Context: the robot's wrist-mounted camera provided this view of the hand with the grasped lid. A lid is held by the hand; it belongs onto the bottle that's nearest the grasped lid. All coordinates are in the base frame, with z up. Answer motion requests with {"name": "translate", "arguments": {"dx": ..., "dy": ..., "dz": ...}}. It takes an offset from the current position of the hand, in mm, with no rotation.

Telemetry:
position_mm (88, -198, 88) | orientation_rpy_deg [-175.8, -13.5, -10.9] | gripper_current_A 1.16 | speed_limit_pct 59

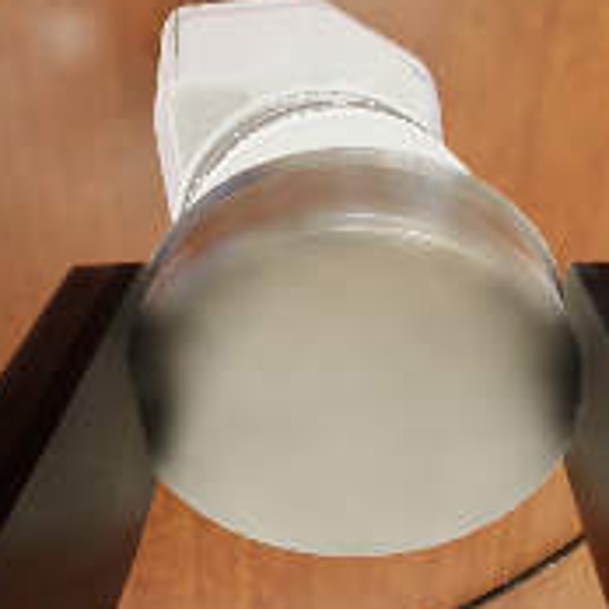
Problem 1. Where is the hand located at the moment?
(88, -198, 88)
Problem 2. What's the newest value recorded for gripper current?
1.16 A
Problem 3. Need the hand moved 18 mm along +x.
{"name": "translate", "arguments": {"dx": 18, "dy": 0, "dz": 0}}
